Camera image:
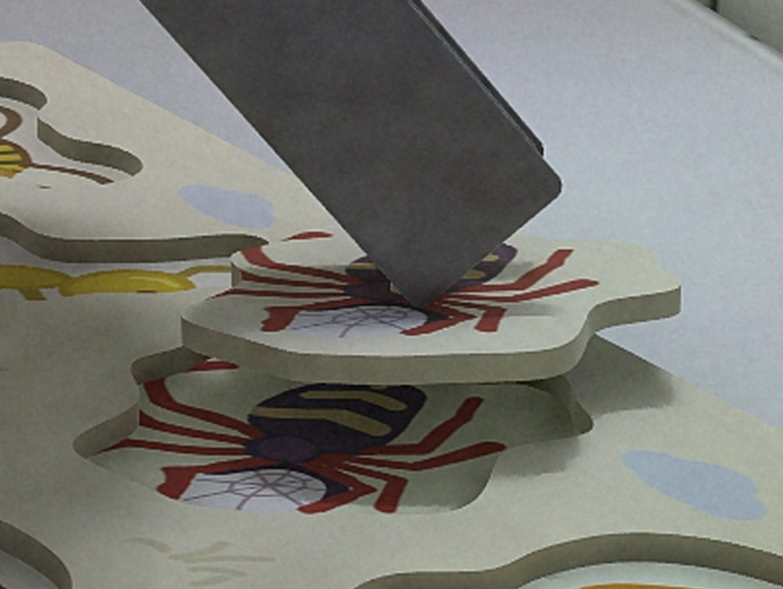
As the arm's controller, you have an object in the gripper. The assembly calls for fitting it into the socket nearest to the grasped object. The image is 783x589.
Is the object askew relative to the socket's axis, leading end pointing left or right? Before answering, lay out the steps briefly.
Leading end at (421, 309)
10 mm back along its center line: (420, 230)
If it were straight, that would be at (424, 232)
The difference has a component of 3.9 px left
At about 8.18 px/mm, that's 3.9 / 8.18 = 0.5 mm
Its rear end leans asin(0.5 / 10) = 3° that way, so its leading end points right
Answer: Right
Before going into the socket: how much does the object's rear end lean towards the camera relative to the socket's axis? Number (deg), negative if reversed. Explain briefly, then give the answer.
If it were straight, the object would be seen about 71° from end-on
It's seen about 75° from end-on
Its rear end leans 75 - 71 = 4° farther from the camera, so its leading end points closer to the camera
Answer: -4
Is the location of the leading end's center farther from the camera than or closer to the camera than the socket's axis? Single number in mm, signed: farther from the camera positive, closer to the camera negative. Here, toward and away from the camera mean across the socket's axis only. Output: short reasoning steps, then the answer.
Leading end at (421, 309), socket at (327, 413)
Gap along the axis ≈ 8.9 mm
Pushed straight in, it lands at (418, 378)
Its miss has a component of 38.3 px farther from the camera
Scale that way ≈ 2.83 px/mm
Offset = 38.3 / 2.83 = 13.5 mm
Answer: +13.5
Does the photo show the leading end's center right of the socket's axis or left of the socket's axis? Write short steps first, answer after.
Leading end at (421, 309), socket at (327, 413)
Gap along the axis ≈ 8.9 mm
Pushed straight in, it lands at (418, 378)
Its miss has a component of 88.7 px right
Scale that way ≈ 8.21 px/mm
Offset = 88.7 / 8.21 = 10.8 mm
Answer: Right
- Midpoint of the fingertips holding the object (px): (479, 222)
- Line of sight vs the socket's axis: 69 degrees
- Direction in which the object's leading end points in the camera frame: [0.00, 0.97, 0.26]
